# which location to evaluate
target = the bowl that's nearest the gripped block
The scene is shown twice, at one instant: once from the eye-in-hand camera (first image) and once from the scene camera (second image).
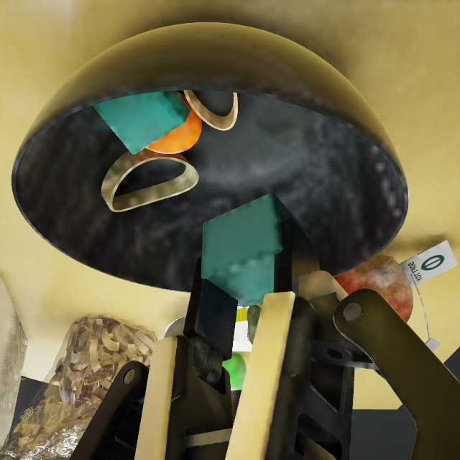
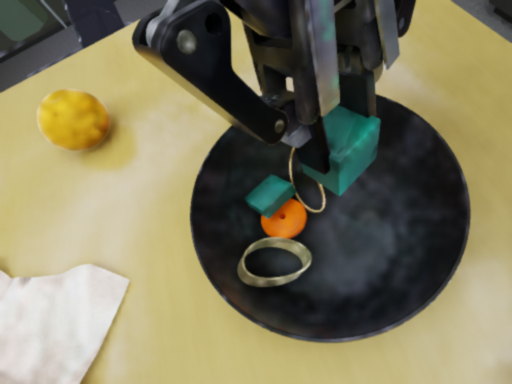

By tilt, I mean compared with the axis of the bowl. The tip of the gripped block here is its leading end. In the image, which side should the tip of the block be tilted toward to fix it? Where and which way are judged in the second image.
Left
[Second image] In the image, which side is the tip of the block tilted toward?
Right
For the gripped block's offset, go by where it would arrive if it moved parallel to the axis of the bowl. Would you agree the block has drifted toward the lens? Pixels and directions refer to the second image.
No
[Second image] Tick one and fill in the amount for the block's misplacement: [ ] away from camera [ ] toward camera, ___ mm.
Away from camera, 16 mm
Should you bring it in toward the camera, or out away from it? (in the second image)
In toward the camera
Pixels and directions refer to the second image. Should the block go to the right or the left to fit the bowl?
It should go to the left.
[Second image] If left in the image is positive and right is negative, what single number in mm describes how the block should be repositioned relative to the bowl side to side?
+17 mm
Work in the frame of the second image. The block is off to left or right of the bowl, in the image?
Right
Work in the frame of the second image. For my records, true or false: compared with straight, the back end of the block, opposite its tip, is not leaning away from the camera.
False
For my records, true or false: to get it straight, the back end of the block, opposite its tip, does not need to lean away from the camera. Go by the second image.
True
